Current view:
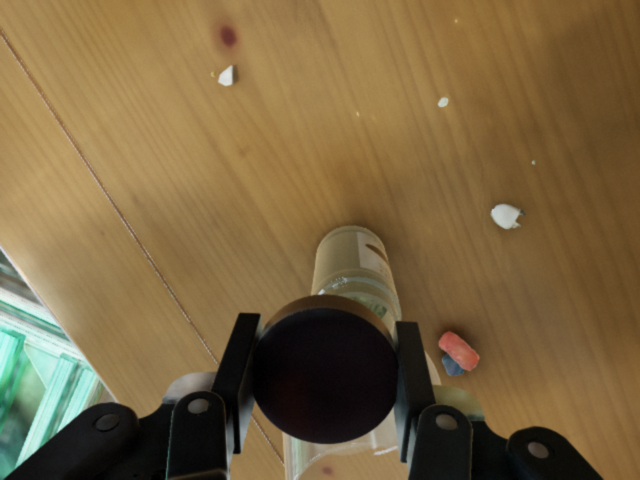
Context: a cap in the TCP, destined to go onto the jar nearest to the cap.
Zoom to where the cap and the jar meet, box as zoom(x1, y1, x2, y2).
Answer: zoom(160, 110, 530, 480)
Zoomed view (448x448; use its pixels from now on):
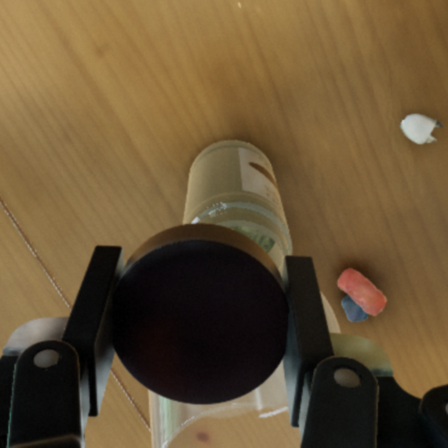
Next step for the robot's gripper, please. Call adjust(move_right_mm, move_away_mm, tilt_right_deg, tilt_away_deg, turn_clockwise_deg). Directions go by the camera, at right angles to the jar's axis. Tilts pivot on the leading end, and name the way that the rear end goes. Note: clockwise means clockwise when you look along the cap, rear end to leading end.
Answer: adjust(10.6, 17.7, 0, 6, 0)
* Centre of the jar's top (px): (236, 270)
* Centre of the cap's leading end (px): (200, 302)
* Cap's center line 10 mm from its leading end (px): (199, 322)
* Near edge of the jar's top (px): (236, 220)
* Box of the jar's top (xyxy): [181, 220, 291, 316]
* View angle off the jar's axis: 31°
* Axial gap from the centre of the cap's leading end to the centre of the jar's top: 45.2 mm
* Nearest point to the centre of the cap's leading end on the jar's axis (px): (241, 358)
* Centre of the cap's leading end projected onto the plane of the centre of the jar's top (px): (205, 224)
